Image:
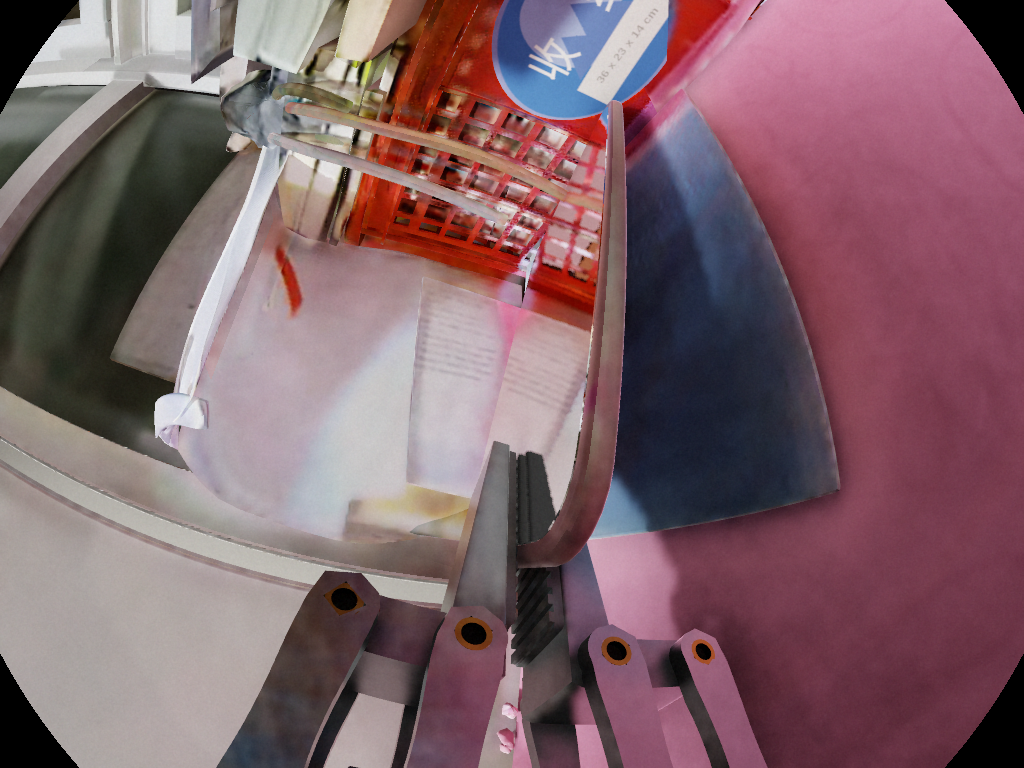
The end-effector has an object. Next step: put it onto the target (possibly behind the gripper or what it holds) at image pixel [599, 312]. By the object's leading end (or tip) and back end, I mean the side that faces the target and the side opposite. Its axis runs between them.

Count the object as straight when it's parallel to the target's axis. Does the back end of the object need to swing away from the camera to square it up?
No

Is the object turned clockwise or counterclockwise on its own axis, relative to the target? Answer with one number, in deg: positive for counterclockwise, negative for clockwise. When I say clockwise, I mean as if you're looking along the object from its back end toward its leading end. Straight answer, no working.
1

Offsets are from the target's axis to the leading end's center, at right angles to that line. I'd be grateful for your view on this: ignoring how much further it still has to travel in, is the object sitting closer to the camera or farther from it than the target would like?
closer

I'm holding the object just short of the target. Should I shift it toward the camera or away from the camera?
I should shift it away from the camera.

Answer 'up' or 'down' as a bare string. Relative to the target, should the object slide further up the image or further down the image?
up

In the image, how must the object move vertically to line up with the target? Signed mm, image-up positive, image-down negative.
+7.6 mm
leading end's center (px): (554, 314)
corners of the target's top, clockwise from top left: (680, 84), (839, 494), (502, 544), (525, 266)
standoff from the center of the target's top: 2.34 cm
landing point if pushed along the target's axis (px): (602, 333)
